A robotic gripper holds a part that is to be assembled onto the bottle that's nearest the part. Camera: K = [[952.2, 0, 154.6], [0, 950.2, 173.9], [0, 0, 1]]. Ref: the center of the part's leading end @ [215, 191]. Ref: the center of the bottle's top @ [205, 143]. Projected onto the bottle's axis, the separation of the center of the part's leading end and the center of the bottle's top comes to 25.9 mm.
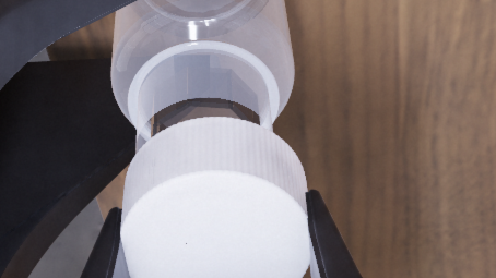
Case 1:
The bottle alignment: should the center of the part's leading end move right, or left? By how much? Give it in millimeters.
Left, 1.6 mm
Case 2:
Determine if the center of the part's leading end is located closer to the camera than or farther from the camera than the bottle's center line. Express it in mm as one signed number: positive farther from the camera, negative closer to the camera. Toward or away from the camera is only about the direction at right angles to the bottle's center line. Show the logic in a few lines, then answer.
Leading end at [215, 191], bottle at [205, 143]
Gap along the axis ≈ 25.9 mm
Pushed straight on, it lands at [210, 109]
Its miss has a component of 34.0 px closer to the camera
Scale that way ≈ 3.3 px/mm
Offset = 34.0 / 3.3 = 10.3 mm
=> -10.3
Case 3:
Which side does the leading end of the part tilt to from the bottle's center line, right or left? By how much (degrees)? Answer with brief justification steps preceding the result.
Leading end at [215, 191]
10 mm back along its center line: [215, 222]
If it were straight, that would be at [216, 227]
The difference has a component of 1.2 px left
At about 5.11 px/mm, that's 1.2 / 5.11 = 0.2 mm
Its rear end leans asin(0.2 / 10) = 1° that way, so its leading end points right
=> Right, 1 degree
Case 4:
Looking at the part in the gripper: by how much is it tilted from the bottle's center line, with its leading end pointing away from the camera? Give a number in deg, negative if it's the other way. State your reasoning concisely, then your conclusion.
If it were straight, the part would be seen about 45° from end-on
It's seen about 38° from end-on
Its rear end leans 45 - 38 = 7° closer to the camera, so its leading end points farther from the camera
=> 7
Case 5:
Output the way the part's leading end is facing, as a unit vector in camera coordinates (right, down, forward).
[0.04, -0.61, 0.79]
